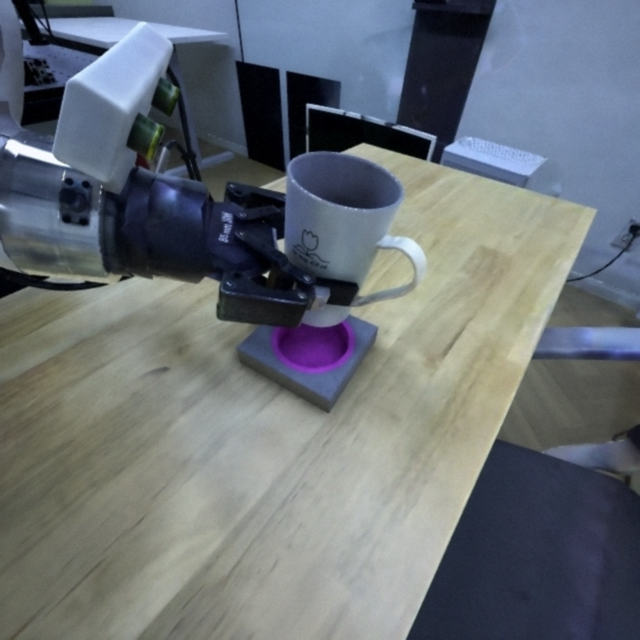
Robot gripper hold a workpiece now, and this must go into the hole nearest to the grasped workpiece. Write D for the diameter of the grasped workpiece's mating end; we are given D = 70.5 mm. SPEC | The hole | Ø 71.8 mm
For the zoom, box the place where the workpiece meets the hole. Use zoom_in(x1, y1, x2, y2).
zoom_in(170, 140, 470, 440)
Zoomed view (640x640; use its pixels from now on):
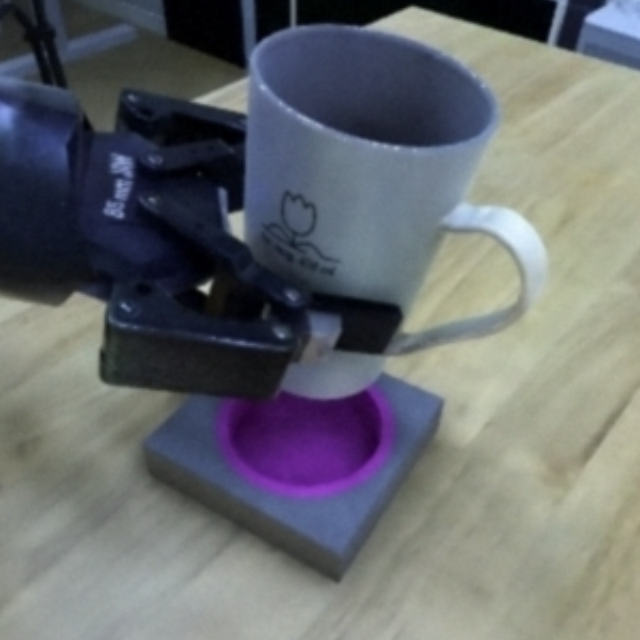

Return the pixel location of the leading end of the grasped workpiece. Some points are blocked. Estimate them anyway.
[314, 345]

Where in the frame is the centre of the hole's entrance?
[305, 422]

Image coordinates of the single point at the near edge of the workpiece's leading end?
[312, 400]

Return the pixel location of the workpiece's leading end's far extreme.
[315, 297]

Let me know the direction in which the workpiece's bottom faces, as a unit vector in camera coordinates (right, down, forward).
[-0.17, 0.65, 0.74]

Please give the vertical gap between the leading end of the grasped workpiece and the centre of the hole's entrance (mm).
22

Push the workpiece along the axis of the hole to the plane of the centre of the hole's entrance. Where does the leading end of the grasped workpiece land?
[313, 378]

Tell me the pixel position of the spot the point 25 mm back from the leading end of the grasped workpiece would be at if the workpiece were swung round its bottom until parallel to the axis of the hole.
[315, 304]

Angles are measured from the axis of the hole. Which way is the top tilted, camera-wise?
Toward the camera.

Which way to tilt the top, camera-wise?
Away from the camera.

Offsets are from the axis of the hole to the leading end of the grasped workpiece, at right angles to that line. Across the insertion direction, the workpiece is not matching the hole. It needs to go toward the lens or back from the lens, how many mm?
Toward the lens, 28 mm.

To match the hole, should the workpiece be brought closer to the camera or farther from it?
Closer

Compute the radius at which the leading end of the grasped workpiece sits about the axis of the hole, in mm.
29
